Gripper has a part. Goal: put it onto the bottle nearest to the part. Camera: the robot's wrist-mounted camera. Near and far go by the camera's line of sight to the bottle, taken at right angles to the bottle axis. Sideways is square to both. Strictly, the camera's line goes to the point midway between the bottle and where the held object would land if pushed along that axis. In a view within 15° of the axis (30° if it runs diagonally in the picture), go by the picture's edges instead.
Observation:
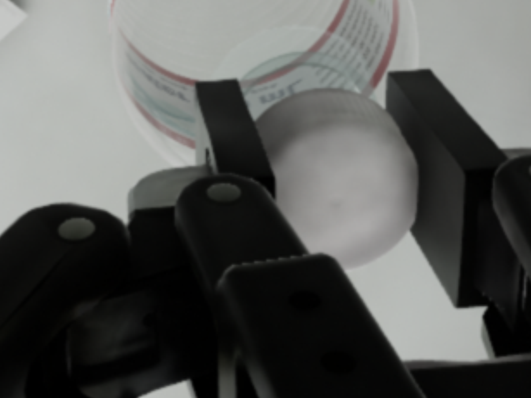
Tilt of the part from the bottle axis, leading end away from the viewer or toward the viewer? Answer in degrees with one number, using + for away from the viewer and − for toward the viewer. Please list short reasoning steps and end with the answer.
If it were straight, the part would be seen about 33° from end-on
It's seen about 31° from end-on
Its tail end leans 33 - 31 = 2° toward the viewer, so its leading end points away from the viewer
Answer: +2

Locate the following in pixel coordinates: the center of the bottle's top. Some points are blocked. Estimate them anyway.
(300,129)

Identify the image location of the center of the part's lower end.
(320,166)

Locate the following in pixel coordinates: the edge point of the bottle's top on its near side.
(269,62)

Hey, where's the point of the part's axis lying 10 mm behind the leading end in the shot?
(334,197)

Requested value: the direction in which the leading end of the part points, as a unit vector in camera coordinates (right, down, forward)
[-0.06, -0.34, 0.94]

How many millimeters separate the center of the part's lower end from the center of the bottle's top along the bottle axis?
12.9 mm

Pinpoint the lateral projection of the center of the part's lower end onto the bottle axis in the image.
(317,167)

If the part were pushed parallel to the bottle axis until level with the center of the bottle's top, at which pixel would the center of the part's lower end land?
(303,128)

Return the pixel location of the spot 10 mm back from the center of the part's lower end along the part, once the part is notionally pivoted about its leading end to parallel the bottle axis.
(336,199)
